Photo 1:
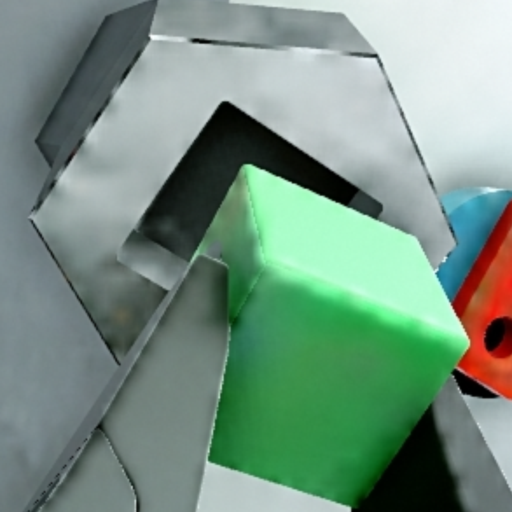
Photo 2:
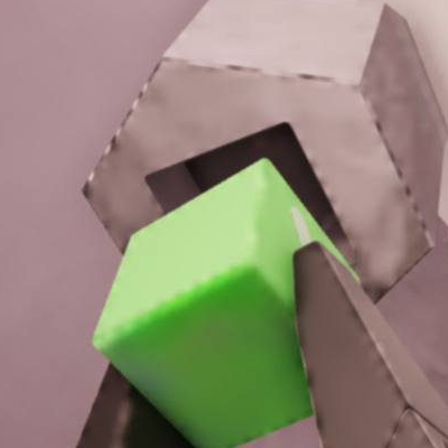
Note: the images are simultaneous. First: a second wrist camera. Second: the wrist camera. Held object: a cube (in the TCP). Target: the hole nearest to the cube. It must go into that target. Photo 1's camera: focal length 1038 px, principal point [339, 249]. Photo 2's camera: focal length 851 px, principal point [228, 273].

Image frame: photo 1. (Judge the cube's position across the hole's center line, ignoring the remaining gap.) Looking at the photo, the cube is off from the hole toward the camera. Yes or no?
No

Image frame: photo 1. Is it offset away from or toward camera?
Away

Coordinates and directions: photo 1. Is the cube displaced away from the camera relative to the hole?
Yes

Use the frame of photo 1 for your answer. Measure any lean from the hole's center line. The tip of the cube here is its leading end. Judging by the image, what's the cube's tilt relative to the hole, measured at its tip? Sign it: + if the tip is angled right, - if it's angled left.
-1.8°

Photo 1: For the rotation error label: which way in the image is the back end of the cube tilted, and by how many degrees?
Right, 1.8°

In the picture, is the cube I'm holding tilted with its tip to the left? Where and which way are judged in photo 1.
Yes

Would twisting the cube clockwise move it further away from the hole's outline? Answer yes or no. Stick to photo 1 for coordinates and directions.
No

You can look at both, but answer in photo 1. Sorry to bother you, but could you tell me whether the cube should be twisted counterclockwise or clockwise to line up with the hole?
Clockwise

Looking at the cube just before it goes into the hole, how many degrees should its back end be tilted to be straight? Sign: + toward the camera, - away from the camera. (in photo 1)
+7.0°

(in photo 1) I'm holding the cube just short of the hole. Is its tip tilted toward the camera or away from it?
Toward the camera.

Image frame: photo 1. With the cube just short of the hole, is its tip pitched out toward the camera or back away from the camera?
Out toward the camera

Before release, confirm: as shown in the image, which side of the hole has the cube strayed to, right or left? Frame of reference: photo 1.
Right
